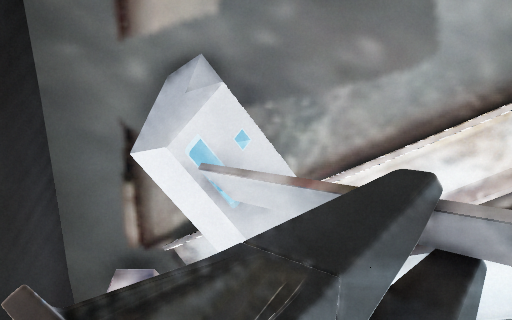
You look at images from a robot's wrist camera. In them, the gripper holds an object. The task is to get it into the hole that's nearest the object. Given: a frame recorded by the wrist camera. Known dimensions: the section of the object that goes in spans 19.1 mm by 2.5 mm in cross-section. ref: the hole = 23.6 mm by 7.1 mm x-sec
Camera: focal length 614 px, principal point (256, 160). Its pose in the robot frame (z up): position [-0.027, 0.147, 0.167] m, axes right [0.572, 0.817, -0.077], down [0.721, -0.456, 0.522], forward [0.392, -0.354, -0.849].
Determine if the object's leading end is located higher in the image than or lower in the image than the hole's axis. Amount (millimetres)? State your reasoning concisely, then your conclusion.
Leading end at (216, 181), hole at (216, 172)
Gap along the axis ≈ 1.1 mm
Pushed straight in, it lands at (214, 182)
Its miss has a component of 9.5 px toward the bottom of the picture
Scale that way ≈ 3.09 px/mm
Offset = 9.5 / 3.09 = 3.1 mm
=> Lower, 3.1 mm

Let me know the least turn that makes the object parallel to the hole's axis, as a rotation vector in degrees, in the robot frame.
[-8, -3, 4]

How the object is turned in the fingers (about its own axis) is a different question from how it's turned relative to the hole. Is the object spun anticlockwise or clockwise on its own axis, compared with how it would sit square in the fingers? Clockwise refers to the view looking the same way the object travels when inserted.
Anticlockwise

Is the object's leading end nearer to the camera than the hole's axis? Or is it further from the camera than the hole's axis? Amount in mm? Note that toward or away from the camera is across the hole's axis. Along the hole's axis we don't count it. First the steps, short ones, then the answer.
Leading end at (216, 181), hole at (216, 172)
Gap along the axis ≈ 1.1 mm
Pushed straight in, it lands at (214, 182)
Its miss has a component of 2.7 px nearer to the camera
Scale that way ≈ 2.52 px/mm
Offset = 2.7 / 2.52 = 1.1 mm
=> Nearer, 1.1 mm

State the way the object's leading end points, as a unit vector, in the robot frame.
[-0.08, -0.73, -0.68]

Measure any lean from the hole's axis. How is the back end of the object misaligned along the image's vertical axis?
Tilted down

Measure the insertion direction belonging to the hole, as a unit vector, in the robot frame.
[0.00, -0.82, -0.57]

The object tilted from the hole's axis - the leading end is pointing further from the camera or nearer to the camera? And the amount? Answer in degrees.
Further, 3 degrees

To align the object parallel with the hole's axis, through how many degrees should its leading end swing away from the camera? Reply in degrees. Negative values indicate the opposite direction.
-3

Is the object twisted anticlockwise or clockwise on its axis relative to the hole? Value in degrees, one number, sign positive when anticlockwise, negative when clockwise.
11

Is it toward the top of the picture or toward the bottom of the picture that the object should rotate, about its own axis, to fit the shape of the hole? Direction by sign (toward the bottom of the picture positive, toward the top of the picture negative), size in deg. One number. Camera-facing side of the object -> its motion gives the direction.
-11
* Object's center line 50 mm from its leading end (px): (321, 203)
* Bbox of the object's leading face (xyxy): [196, 162, 236, 199]
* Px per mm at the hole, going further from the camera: 2.5
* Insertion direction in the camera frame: [-0.63, 0.08, 0.77]
